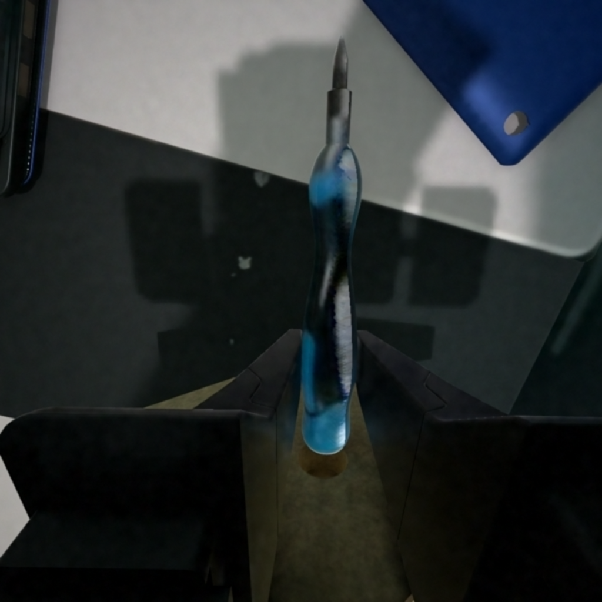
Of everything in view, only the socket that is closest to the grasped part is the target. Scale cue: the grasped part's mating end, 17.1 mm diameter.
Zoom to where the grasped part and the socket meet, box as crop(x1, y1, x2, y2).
crop(160, 300, 410, 550)
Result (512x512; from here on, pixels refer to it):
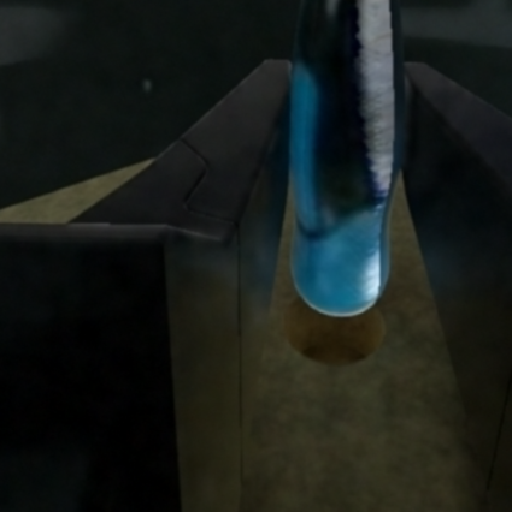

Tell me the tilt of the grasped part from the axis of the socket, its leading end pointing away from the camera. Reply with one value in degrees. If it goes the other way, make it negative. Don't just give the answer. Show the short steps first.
Leading end at (338, 290)
50 mm back along its center line: (350, 32)
If it were straight, that would be at (345, 23)
The difference has a component of 7.7 px closer to the camera
At about 2.07 px/mm, that's 7.7 / 2.07 = 3.7 mm
Its back end leans asin(3.7 / 50) = 4° that way, so its leading end points farther from the camera
=> +4

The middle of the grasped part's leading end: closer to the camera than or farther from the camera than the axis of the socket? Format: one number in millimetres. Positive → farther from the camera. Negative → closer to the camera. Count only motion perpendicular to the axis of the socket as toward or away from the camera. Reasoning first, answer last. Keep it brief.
Leading end at (338, 290), socket at (333, 323)
Gap along the axis ≈ 3.7 mm
Pushed straight in, it lands at (337, 307)
Its miss has a component of 15.9 px farther from the camera
Scale that way ≈ 4.14 px/mm
Offset = 15.9 / 4.14 = 3.8 mm
=> +3.8

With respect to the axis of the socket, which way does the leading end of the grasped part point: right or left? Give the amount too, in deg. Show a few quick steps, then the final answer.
Leading end at (338, 290)
50 mm back along its center line: (350, 32)
If it were straight, that would be at (345, 23)
The difference has a component of 5.1 px right
At about 6.54 px/mm, that's 5.1 / 6.54 = 0.8 mm
Its back end leans asin(0.8 / 50) = 1° that way, so its leading end points left
=> left, 1°
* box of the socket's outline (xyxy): [282, 287, 384, 364]
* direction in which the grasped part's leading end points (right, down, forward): [-0.01, 0.93, 0.36]
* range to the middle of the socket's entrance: 12.9 cm
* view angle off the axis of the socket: 48°
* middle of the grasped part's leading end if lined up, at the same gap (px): (333, 305)
